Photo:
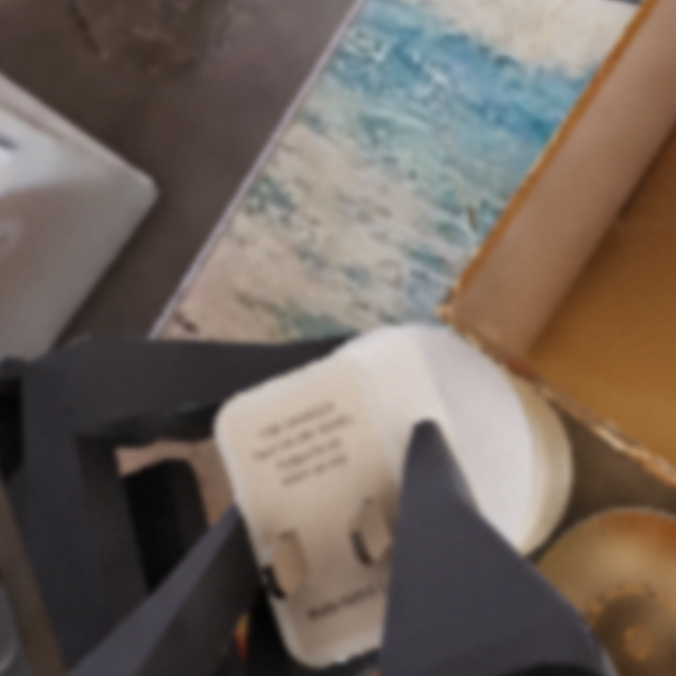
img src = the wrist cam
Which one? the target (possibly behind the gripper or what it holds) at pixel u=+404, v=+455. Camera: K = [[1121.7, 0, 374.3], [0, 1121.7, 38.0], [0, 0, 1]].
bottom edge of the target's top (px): [405, 598]
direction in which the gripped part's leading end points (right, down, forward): [0.20, 0.19, 0.96]
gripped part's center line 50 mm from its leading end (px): [325, 511]
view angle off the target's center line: 12 deg
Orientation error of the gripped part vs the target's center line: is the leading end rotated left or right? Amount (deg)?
left, 2 deg
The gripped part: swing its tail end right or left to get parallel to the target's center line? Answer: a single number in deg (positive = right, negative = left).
-2
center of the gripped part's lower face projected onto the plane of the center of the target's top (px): [405, 456]
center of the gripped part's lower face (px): [389, 454]
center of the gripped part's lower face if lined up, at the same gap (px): [388, 453]
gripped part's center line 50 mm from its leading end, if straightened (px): [311, 443]
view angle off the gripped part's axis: 14 deg
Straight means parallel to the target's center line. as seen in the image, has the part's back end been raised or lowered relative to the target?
it's been lowered.
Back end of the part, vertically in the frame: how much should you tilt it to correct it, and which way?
10°, up
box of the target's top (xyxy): [283, 325, 532, 596]
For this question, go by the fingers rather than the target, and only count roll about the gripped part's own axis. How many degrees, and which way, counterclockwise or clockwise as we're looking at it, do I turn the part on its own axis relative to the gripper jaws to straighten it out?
2 degrees clockwise
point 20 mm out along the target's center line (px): [380, 452]
